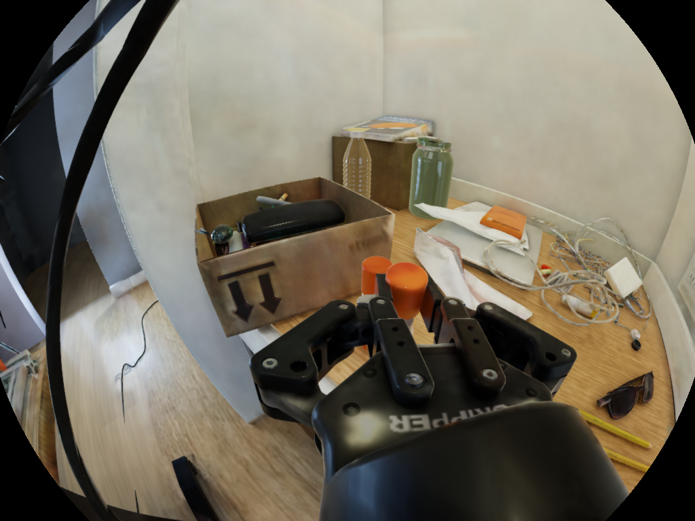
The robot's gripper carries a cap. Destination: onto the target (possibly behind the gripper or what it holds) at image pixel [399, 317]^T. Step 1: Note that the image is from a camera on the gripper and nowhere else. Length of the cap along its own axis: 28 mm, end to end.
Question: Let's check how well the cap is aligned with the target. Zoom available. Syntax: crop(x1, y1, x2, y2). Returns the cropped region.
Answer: crop(330, 270, 450, 390)
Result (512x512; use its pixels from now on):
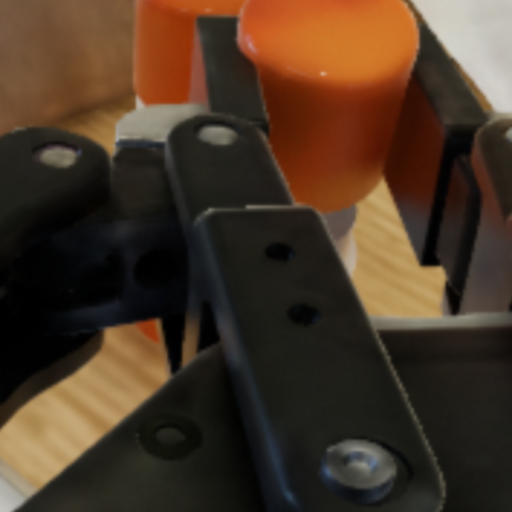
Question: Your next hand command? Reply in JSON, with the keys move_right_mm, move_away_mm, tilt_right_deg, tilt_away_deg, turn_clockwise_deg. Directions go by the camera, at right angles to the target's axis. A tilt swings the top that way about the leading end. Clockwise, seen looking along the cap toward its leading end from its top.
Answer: {"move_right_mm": 0.3, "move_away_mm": 4.7, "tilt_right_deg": -2, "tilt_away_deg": 4, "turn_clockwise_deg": 0}
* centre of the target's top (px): (297, 202)
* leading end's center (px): (304, 150)
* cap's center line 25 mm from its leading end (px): (329, 33)
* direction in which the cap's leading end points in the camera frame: [0.00, 0.79, 0.62]
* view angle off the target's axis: 44.4 degrees
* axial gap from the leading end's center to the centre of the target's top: 16.9 mm
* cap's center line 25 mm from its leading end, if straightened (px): (325, 24)
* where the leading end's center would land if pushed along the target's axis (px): (291, 222)
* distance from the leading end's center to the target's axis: 4.7 mm
